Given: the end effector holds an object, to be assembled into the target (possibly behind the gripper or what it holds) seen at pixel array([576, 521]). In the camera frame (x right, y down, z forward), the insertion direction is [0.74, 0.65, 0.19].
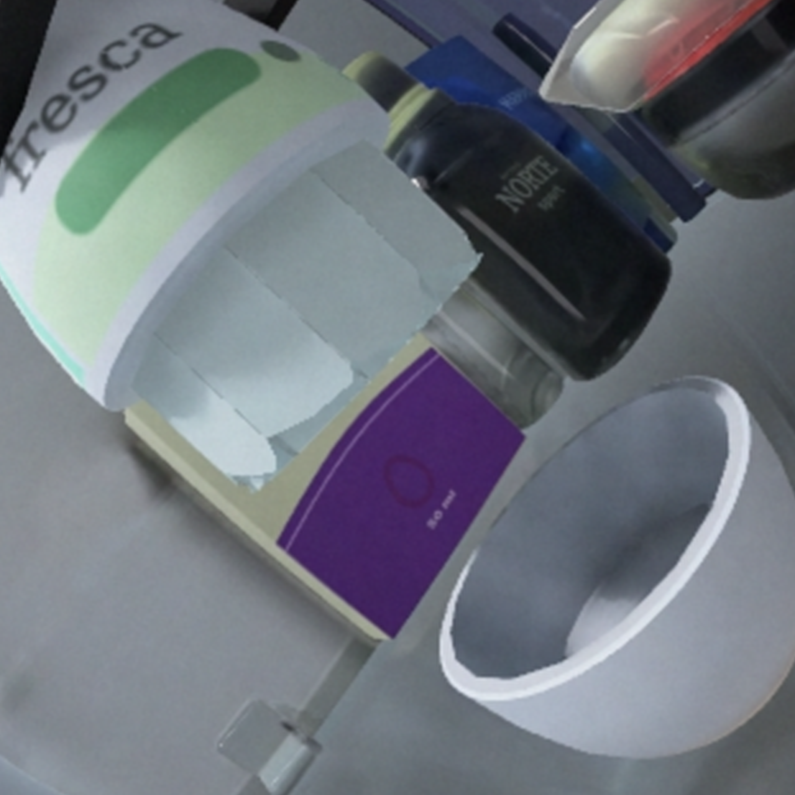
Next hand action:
Tilt the object's tail end 2° toward the bottom of the picture and 2° further from the camera, pivoting on its leading end. Shift the object 4.5 mm toward the top of the picture and 10.0 mm nearer to the camera. Then guide it straight in.
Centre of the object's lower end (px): x=362, y=370
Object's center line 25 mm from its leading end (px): x=231, y=247
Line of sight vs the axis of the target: 65°
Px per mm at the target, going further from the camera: 3.2
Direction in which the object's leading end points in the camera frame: [0.71, 0.67, 0.23]
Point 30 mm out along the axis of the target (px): x=407, y=365
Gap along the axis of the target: 33.5 mm
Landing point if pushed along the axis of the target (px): x=533, y=525
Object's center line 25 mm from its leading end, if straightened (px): x=227, y=254
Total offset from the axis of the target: 11.0 mm
